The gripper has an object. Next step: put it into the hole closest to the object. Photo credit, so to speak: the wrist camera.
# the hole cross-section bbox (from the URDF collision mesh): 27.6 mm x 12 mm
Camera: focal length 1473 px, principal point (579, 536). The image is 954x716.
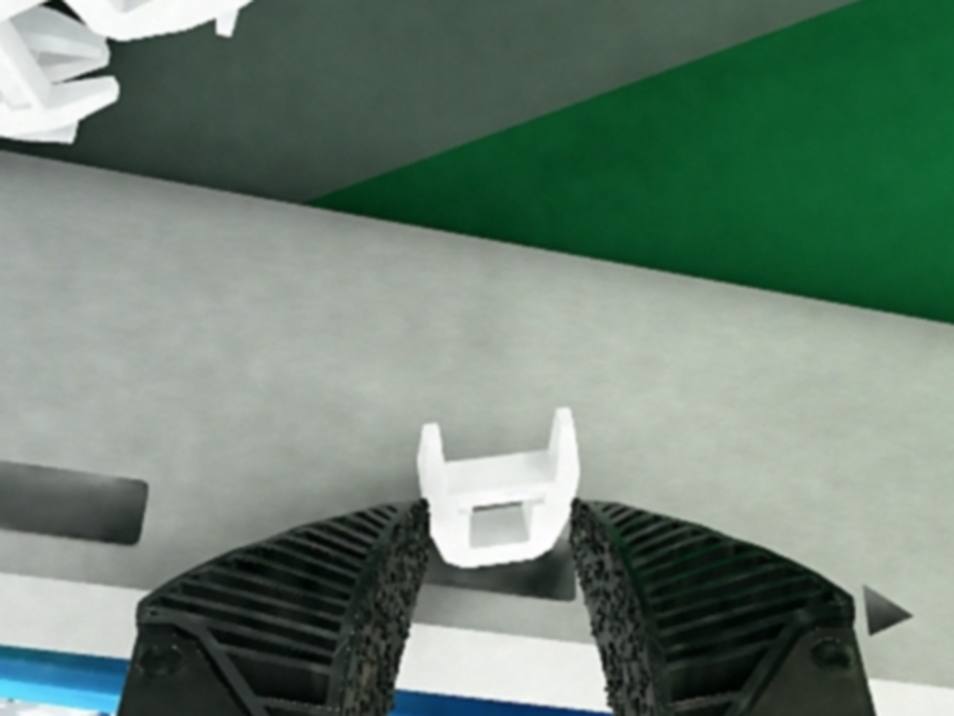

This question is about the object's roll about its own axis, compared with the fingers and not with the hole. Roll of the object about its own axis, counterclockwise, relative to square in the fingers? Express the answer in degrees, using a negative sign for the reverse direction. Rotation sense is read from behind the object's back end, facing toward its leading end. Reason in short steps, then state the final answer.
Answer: Across its leading end, its midline runs from (449, 553) to (541, 541)
Square in the fingers, that would run from (449, 546) to (541, 547)
So it's rolled about 10° counterclockwise
Answer: 10

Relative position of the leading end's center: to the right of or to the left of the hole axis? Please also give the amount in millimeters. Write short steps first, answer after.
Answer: Leading end at (495, 547), hole at (492, 559)
Gap along the axis ≈ 4.3 mm
Pushed straight in, it lands at (489, 560)
Its miss has a component of 2.2 px left
Scale that way ≈ 6.28 px/mm
Offset = 2.2 / 6.28 = 0.4 mm
Answer: left, 0.4 mm

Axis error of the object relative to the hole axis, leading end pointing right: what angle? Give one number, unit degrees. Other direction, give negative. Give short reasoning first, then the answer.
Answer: Leading end at (495, 547)
20 mm back along its center line: (498, 473)
If it were straight, that would be at (524, 476)
The difference has a component of 25.7 px left
At about 6.87 px/mm, that's 25.7 / 6.87 = 3.7 mm
Its back end leans asin(3.7 / 20) = 11° that way, so its leading end points right
Answer: 11

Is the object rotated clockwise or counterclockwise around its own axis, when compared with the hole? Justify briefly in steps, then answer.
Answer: Across its leading end, its midline runs from (449, 553) to (541, 541)
Matched to the hole, that would run from (449, 545) to (541, 548)
So it's rolled about 11° counterclockwise
Answer: counterclockwise

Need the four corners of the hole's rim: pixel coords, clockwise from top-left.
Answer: (409, 516), (575, 539), (576, 603), (404, 581)

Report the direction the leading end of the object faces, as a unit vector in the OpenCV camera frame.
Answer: [-0.07, 0.54, 0.84]
